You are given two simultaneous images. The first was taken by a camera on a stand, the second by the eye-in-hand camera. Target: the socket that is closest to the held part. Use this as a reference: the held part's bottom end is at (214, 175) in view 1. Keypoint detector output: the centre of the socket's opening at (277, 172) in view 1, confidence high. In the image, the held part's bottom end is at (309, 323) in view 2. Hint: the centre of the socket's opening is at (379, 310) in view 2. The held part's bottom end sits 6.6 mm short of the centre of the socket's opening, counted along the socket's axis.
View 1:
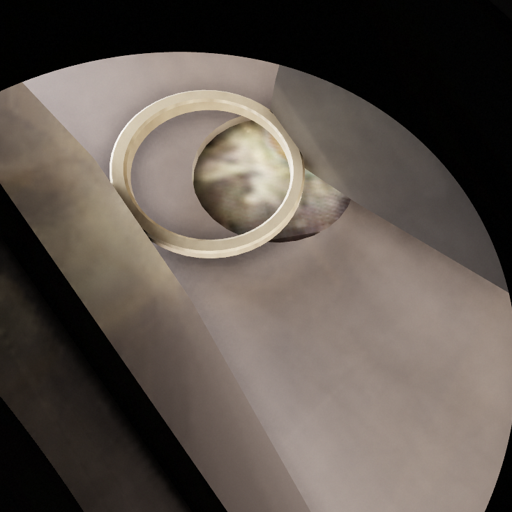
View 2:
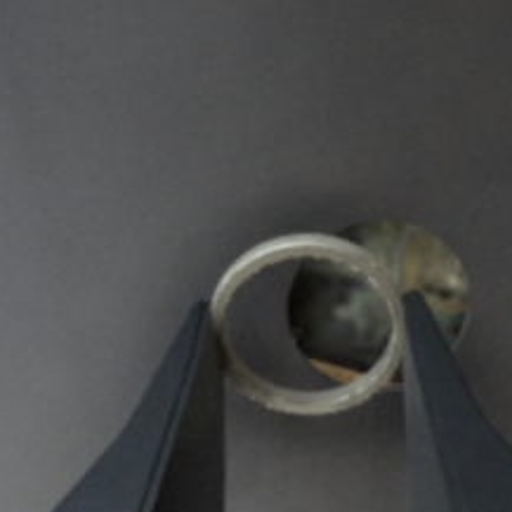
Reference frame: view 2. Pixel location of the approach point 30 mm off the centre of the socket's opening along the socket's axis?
(410, 394)
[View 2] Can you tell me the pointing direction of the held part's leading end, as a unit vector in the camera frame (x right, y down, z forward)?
[-0.02, -0.50, 0.87]
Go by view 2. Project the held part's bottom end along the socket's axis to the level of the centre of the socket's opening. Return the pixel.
(308, 308)
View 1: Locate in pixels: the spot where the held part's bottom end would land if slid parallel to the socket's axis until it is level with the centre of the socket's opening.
(217, 194)
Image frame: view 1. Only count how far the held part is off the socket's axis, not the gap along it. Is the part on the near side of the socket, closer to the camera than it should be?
Yes
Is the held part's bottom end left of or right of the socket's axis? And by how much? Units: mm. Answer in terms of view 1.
10.9 mm left
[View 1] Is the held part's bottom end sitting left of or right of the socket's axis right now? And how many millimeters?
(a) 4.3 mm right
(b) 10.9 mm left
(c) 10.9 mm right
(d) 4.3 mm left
b
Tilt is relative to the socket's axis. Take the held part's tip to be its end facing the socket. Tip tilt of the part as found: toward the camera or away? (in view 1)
As found, the tip is tilted 9° away from the camera.
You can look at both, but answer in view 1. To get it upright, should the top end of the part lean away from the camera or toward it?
away
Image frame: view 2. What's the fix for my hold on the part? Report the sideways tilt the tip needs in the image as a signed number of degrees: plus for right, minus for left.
-6°
